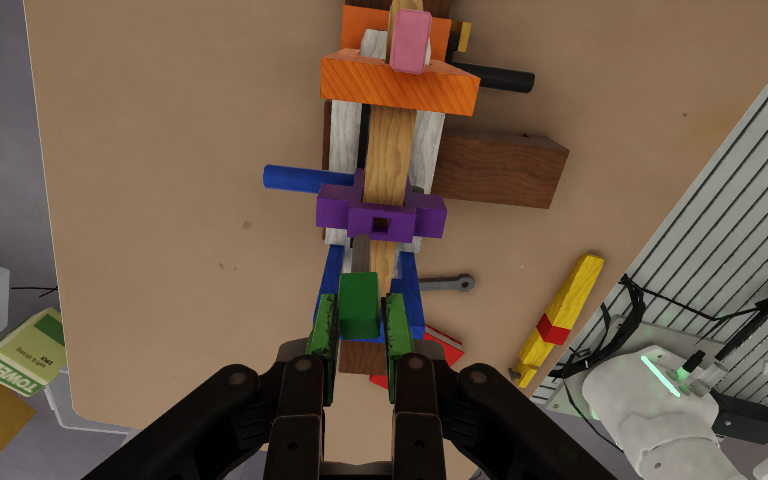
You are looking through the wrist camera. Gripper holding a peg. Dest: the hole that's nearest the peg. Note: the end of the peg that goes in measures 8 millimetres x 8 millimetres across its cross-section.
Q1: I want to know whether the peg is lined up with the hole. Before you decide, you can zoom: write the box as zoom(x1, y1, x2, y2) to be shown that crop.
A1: zoom(320, 190, 420, 290)
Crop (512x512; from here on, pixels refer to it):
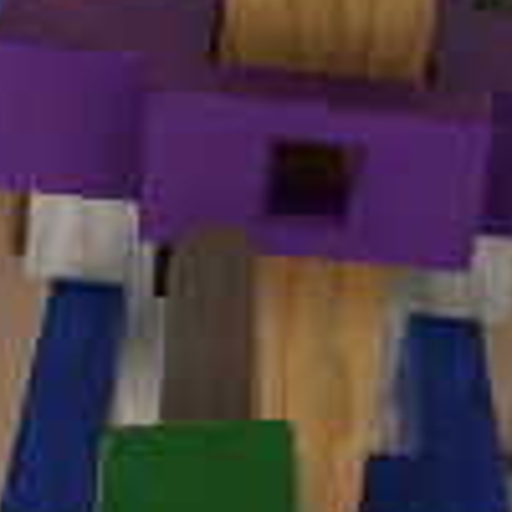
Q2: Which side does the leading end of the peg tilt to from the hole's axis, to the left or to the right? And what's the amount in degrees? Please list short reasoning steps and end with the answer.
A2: Leading end at x=218, y=243
30 mm back along its center line: x=207, y=490
If it were straight, that would be at x=203, y=419
The difference has a component of 5.2 px to the right
At about 12.09 px/mm, that's 5.2 / 12.09 = 0.4 mm
Its tail end leans asin(0.4 / 30) = 1° that way, so its leading end points to the left
Answer: 1° left
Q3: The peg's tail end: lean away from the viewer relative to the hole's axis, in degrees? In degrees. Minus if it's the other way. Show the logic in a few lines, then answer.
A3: Leading end at x=218, y=243
30 mm back along its center line: x=207, y=490
If it were straight, that would be at x=203, y=419
The difference has a component of 78.0 px away from the viewer
At about 9.95 px/mm, that's 78.0 / 9.95 = 7.8 mm
Its tail end leans asin(7.8 / 30) = 15° that way, so its leading end points toward the viewer
Answer: +15
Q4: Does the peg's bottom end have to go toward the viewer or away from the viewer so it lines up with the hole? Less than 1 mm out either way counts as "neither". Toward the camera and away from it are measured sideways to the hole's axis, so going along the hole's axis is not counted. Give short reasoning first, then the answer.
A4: Leading end at x=218, y=243, hole at x=313, y=184
Gap along the axis ≈ 18.8 mm
Pushed straight in, it lands at x=225, y=157
Its miss has a component of 23.3 px toward the viewer
Scale that way ≈ 8.59 px/mm
Offset = 23.3 / 8.59 = 2.7 mm
Answer: away
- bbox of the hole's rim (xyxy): [264, 139, 363, 227]
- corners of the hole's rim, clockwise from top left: x=273, y=139, x=363, y=148, x=352, y=227, x=264, y=219
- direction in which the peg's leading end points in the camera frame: [-0.01, -0.70, 0.72]
